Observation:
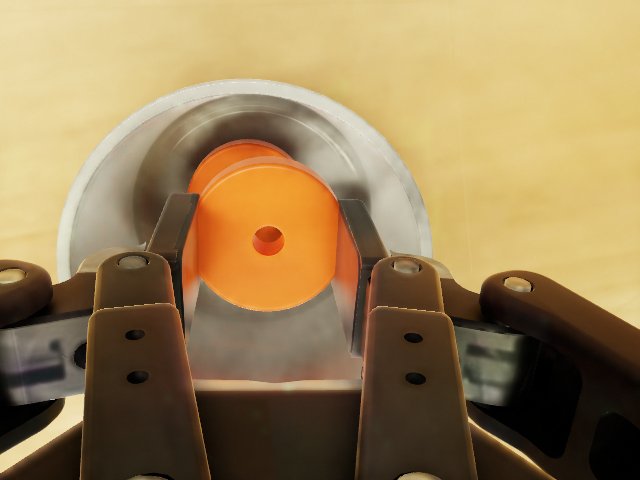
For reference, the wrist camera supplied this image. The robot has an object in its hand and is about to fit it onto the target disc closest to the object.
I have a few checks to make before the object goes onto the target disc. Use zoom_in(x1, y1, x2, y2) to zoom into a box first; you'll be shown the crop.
zoom_in(110, 70, 390, 350)
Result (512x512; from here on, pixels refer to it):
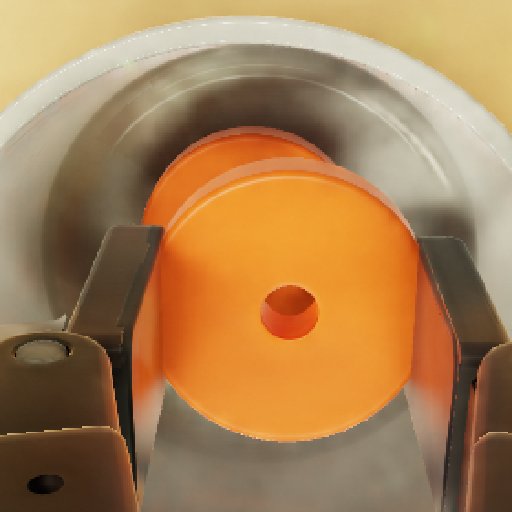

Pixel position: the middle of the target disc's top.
(252, 247)

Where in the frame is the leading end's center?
(289, 289)

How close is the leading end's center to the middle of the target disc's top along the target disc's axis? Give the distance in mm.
Unclear from nearly end-on: probably 19 to 39 mm. A side view would settle it.

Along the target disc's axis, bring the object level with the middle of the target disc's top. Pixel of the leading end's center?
(290, 231)

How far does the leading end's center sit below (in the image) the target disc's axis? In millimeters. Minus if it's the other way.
-2.6

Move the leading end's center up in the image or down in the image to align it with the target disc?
Down

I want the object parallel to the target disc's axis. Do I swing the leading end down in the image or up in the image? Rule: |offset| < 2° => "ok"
ok

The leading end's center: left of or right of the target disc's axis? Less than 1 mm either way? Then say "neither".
Right
